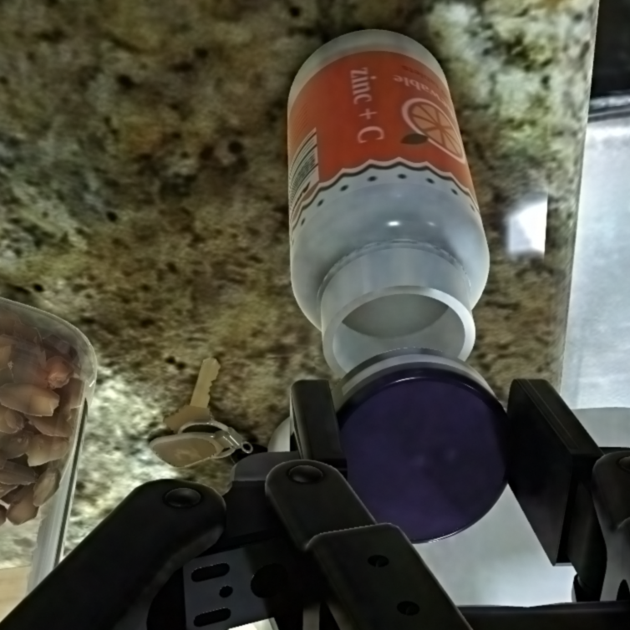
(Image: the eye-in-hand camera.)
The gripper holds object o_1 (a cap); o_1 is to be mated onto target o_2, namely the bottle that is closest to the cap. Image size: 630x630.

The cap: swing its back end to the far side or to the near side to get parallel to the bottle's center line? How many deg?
26.9 degrees to the far side
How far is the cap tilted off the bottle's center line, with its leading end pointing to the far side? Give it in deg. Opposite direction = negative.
26.9
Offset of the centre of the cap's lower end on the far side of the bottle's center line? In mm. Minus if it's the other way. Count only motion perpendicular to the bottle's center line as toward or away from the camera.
2
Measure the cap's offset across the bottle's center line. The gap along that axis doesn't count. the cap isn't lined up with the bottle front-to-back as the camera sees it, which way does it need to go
forward, toward the camera
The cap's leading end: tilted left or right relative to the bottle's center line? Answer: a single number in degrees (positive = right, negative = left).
-5.5
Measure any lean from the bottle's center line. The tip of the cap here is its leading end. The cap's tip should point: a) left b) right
b
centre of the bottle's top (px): [398, 343]
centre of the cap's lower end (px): [408, 433]
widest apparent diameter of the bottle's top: 154 px
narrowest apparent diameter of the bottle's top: 105 px
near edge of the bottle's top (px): [391, 285]
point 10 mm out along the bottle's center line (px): [402, 374]
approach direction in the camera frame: [-0.03, -0.78, 0.63]
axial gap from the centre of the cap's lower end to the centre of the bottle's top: 26 mm
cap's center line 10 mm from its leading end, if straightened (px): [413, 470]
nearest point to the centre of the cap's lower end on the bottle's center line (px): [409, 427]
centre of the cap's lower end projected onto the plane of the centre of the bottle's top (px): [397, 348]
